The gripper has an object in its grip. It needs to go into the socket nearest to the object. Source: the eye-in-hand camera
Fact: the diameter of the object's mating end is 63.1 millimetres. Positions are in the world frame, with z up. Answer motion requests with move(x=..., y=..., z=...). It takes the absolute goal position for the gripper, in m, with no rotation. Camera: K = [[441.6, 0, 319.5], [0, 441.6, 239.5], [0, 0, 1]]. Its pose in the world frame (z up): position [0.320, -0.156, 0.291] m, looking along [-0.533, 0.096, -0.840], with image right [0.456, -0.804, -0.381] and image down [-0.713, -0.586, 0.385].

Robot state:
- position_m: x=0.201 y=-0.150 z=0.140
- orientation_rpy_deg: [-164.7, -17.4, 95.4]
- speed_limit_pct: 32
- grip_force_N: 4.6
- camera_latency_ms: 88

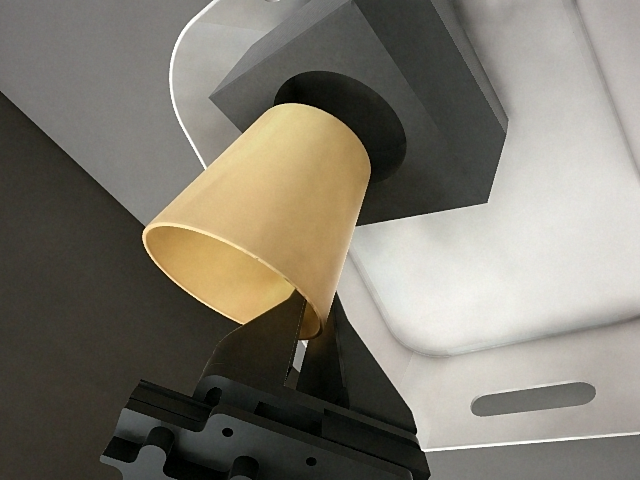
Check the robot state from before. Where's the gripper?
x=0.201 y=-0.150 z=0.140
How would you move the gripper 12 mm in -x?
move(x=0.189, y=-0.150, z=0.140)
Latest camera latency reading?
88 ms
